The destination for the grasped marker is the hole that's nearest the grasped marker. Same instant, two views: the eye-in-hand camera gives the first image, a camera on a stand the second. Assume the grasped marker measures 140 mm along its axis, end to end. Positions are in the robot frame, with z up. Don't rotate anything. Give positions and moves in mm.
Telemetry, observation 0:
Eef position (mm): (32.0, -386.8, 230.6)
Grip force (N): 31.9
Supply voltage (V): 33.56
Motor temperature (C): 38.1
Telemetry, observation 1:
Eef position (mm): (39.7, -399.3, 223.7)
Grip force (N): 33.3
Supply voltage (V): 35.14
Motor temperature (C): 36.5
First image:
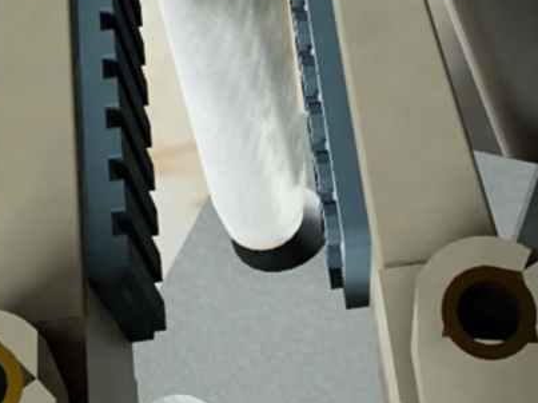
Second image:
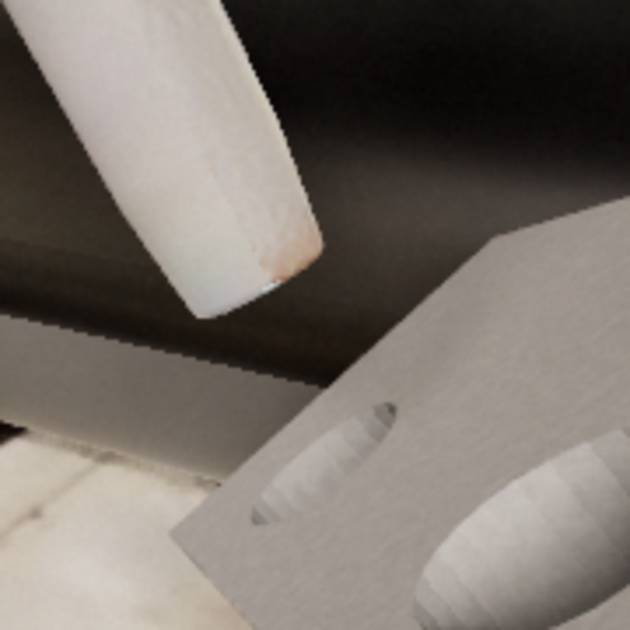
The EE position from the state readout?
(39.7, -399.3, 223.7)

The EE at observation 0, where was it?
(32.0, -386.8, 230.6)

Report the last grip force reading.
33.3 N
